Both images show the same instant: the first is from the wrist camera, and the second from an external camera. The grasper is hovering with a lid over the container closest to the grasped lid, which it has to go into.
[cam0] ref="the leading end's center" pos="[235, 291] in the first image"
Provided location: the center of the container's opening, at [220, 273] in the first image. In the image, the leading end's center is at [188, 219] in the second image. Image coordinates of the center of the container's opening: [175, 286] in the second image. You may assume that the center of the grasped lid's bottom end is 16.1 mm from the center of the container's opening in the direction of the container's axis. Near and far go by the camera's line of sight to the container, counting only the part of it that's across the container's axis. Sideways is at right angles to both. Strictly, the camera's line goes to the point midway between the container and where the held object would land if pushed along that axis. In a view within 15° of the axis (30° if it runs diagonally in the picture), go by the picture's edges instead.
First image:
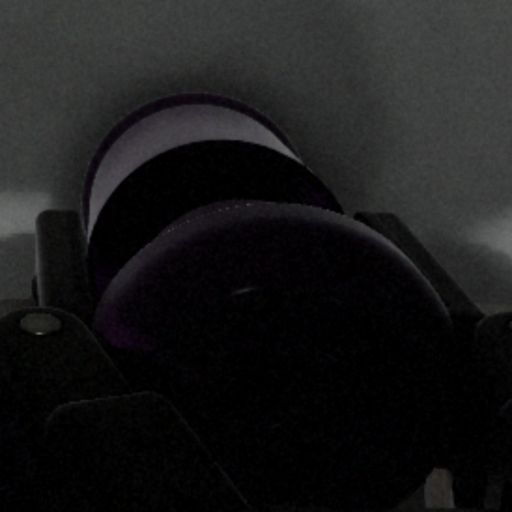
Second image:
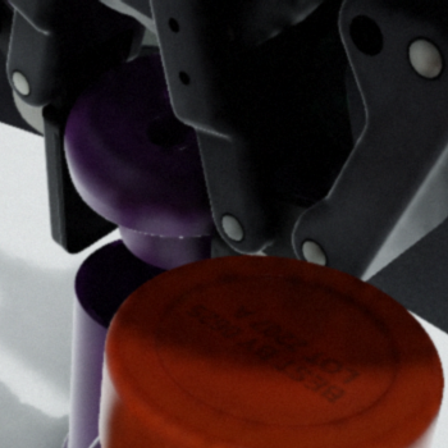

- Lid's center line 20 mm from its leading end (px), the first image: [264, 373]
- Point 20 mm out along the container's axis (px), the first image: [235, 312]
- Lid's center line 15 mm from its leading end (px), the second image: [185, 165]
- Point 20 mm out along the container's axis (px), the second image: [182, 205]
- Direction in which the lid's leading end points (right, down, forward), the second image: [0.03, 0.70, 0.71]
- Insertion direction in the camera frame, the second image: [-0.09, 0.84, 0.53]
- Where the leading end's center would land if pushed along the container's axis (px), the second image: [182, 283]
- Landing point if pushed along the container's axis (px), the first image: [223, 261]

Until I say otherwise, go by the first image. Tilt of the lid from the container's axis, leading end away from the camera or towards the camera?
Towards

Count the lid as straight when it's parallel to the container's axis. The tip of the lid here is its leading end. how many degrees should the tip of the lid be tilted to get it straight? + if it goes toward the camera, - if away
-14°

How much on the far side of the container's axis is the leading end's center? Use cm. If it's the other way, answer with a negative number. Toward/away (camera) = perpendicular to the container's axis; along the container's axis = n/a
-0.15

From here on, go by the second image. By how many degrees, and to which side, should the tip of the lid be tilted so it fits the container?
6° to the left
